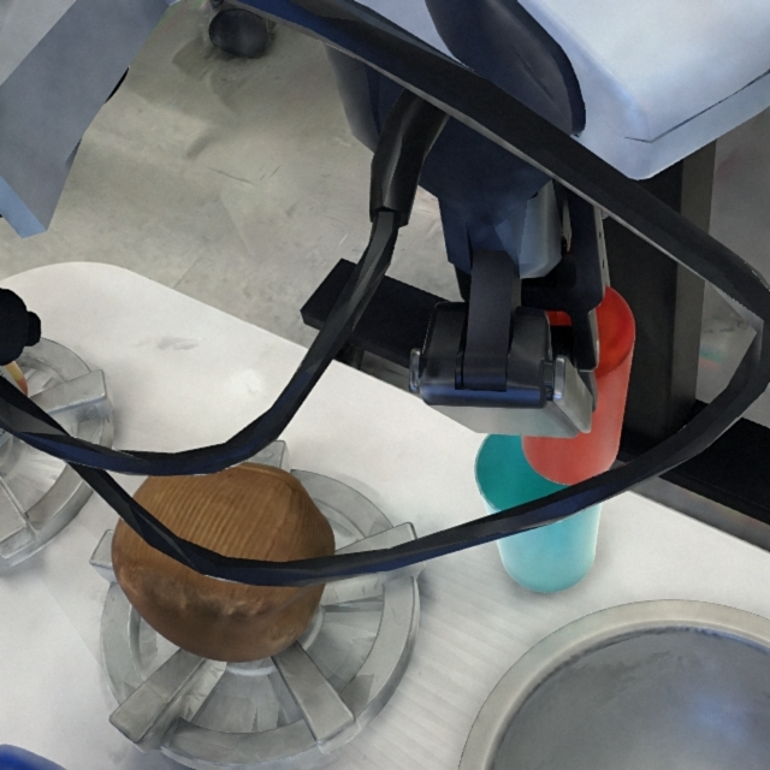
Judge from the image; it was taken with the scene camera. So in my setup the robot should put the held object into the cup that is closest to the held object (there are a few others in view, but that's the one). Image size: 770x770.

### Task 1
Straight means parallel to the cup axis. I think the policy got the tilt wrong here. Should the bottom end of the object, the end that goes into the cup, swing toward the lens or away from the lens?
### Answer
toward
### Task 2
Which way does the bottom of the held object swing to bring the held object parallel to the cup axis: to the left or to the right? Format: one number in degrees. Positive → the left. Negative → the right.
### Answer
-2
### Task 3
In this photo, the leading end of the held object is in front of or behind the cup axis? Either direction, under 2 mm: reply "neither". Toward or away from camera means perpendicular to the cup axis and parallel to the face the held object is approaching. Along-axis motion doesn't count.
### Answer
neither
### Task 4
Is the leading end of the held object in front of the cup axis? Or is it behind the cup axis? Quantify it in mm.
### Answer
Behind, 0.8 mm
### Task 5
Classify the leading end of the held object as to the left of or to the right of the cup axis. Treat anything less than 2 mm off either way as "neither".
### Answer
Right
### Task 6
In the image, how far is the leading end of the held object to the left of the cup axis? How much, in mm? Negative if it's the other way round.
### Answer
-11.1
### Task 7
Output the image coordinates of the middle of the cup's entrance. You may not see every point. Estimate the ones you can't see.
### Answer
x=540, y=465
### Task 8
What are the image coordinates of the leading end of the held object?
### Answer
x=570, y=441
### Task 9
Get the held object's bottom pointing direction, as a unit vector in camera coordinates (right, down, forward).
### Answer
[0.12, 0.44, 0.89]
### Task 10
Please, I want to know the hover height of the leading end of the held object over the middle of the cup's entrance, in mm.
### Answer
14.1 mm
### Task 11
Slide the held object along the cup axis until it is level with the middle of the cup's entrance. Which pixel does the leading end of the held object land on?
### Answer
x=571, y=462
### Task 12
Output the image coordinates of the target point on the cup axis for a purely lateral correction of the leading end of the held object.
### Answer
x=538, y=445
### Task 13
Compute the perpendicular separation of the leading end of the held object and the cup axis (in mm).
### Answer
11.2 mm
